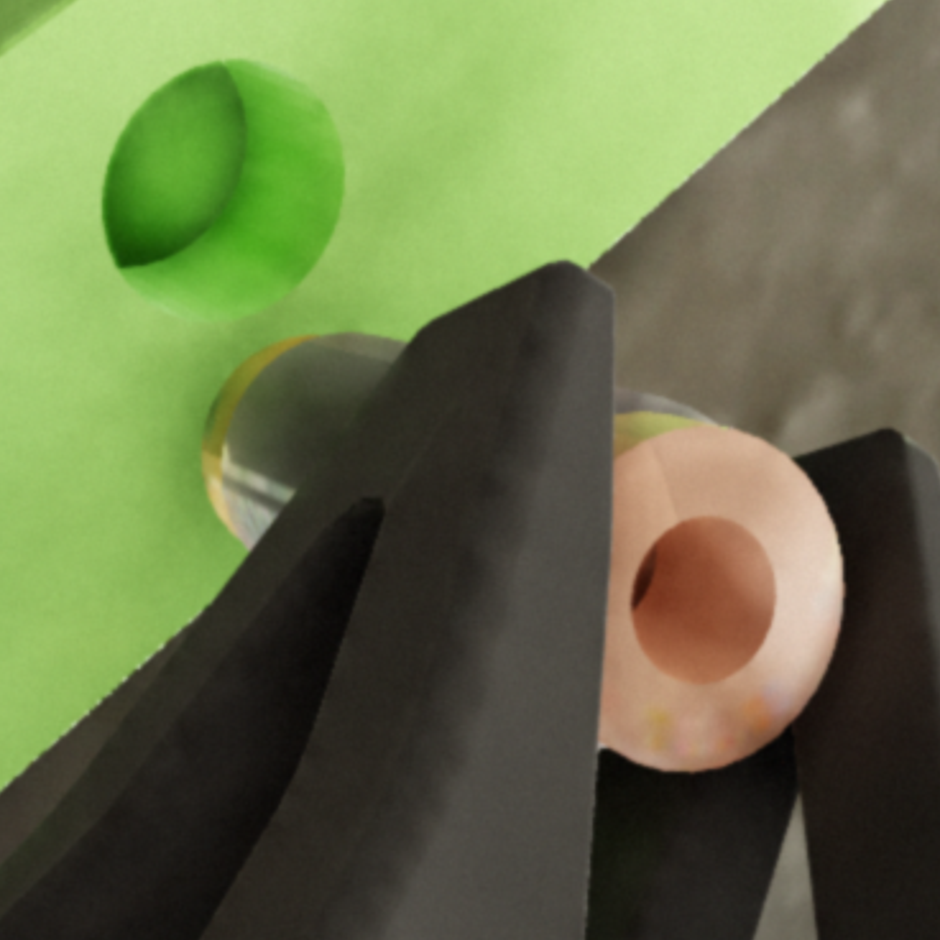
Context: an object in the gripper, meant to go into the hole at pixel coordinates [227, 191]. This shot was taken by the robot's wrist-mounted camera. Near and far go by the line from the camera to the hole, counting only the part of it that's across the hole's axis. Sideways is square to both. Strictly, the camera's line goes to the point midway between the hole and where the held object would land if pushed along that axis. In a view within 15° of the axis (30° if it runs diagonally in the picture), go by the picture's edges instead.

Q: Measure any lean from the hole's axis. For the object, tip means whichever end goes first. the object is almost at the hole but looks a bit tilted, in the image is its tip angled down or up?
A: its tip is angled down.

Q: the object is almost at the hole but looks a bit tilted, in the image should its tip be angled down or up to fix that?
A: its tip should be angled up.

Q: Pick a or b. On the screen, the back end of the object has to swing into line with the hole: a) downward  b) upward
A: a

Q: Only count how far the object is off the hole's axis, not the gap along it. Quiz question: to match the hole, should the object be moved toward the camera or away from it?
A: Toward it

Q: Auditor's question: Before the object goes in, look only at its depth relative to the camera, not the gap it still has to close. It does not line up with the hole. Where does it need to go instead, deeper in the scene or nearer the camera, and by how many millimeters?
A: Nearer the camera, 13 mm

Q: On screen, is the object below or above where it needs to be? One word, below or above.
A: below

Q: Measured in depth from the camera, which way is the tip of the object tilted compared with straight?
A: Away from the camera
